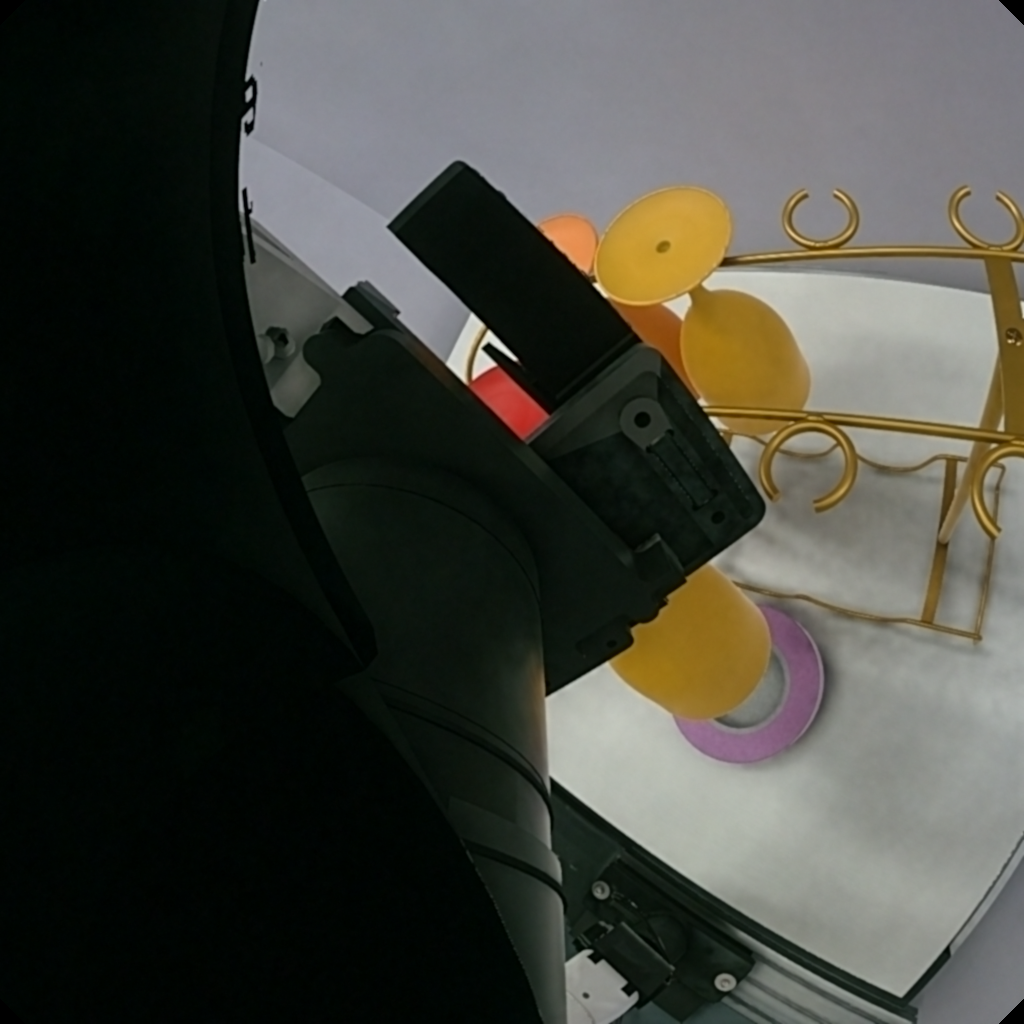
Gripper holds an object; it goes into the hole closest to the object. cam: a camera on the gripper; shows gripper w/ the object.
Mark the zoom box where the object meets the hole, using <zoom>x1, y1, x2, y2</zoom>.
<zoom>610, 550, 910, 850</zoom>
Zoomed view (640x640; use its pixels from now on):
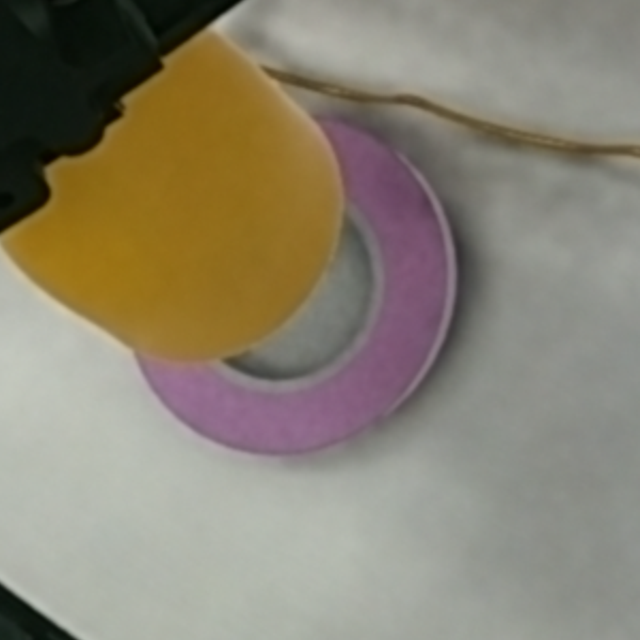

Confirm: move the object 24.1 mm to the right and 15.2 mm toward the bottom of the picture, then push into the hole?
Not yet. That move goes the wrong way. Swing the object's rear end 4° to the right and 16° toward the bottom of the picture, pivoting on its leading end. Move the object 24.1 mm to the left and 15.2 mm toward the bottom of the picture. Then guide it straight in.
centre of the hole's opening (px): (279, 285)
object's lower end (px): (205, 221)
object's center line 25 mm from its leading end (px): (168, 191)
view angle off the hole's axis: 15°
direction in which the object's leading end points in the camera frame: [0.68, 0.53, 0.51]

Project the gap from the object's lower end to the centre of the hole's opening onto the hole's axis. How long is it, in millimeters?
Hard to tell from nearly end-on: about 133 to 181 mm. A look from the side would help.
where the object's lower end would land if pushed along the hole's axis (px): (329, 241)
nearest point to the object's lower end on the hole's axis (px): (131, 284)
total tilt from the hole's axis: 17°
